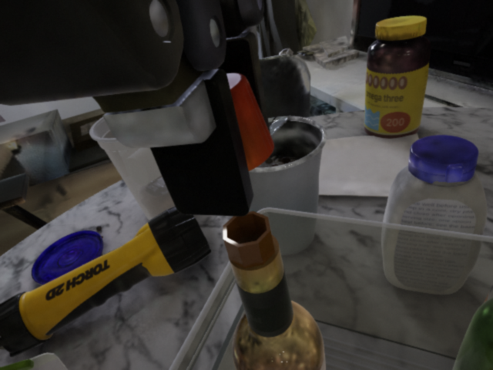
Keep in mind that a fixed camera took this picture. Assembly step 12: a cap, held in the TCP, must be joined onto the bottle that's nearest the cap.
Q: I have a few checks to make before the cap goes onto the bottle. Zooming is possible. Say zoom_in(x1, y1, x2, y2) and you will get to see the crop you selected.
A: zoom_in(90, 90, 320, 320)
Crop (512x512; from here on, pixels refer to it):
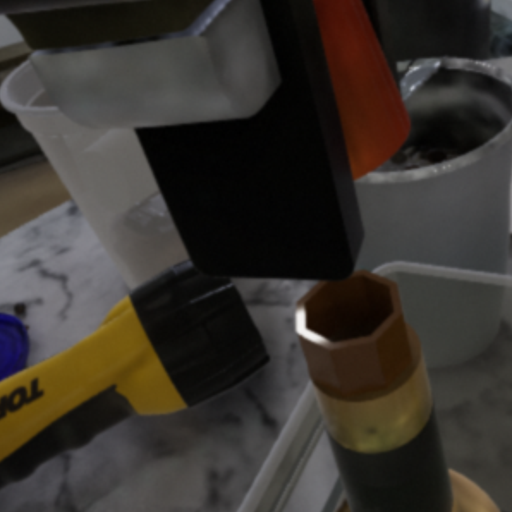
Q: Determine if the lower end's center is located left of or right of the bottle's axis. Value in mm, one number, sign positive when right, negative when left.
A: +3
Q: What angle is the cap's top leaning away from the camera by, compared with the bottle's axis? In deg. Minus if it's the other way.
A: +3.4
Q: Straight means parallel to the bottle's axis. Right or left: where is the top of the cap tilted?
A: left
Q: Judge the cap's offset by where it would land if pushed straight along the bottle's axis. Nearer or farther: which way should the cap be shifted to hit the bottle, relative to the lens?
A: Farther
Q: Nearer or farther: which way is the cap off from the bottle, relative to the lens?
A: Nearer
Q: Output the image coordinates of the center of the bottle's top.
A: (348, 307)
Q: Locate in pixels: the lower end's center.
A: (326, 147)
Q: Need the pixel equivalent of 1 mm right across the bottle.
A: 6.0
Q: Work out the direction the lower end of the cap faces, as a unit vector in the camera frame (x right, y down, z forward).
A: [0.30, 0.79, 0.53]
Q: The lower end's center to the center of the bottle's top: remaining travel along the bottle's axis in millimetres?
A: 34 mm
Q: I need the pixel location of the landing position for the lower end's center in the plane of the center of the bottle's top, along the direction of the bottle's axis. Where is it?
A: (369, 324)
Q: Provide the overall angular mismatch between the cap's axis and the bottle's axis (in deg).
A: 7.2
